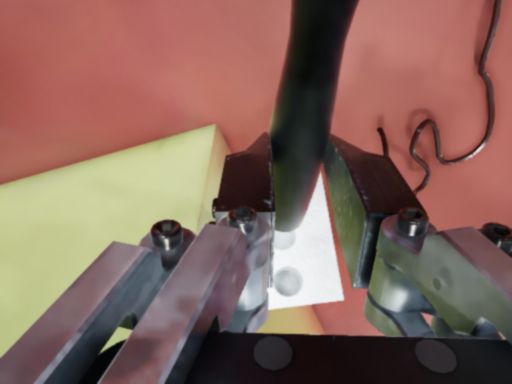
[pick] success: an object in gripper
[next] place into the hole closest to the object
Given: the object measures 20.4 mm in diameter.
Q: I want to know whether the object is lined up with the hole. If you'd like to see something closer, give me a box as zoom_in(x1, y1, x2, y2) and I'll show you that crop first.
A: zoom_in(170, 120, 360, 310)
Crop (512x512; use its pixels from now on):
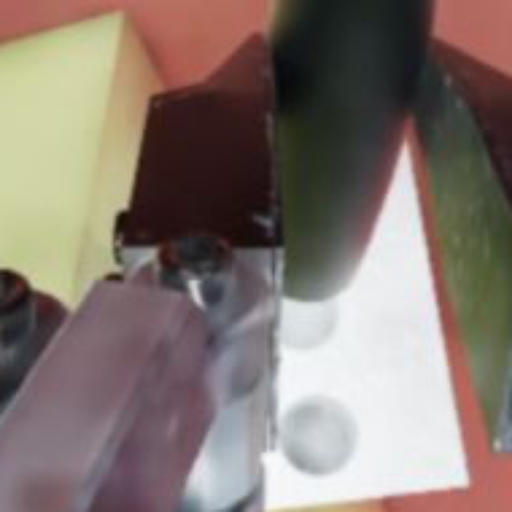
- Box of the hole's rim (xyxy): [261, 273, 339, 350]
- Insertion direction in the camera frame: [0.04, 0.28, 0.96]
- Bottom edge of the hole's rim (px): [301, 350]

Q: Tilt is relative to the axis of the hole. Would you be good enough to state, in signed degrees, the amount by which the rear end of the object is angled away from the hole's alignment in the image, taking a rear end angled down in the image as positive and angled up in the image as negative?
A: -7.9°

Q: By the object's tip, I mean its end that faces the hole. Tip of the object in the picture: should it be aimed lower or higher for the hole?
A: higher
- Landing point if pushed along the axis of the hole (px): [296, 340]
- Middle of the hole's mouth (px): [300, 311]

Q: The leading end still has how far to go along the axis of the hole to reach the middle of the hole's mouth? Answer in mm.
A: Hard to tell when looking along the axis: probably 92 to 122 mm. A side view would settle it.

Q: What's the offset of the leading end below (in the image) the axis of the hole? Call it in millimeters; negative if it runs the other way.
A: 8.1

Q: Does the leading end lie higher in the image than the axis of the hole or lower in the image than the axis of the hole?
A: Lower

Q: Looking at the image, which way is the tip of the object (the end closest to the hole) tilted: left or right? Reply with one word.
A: left
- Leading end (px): [307, 251]
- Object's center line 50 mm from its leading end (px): [331, 116]
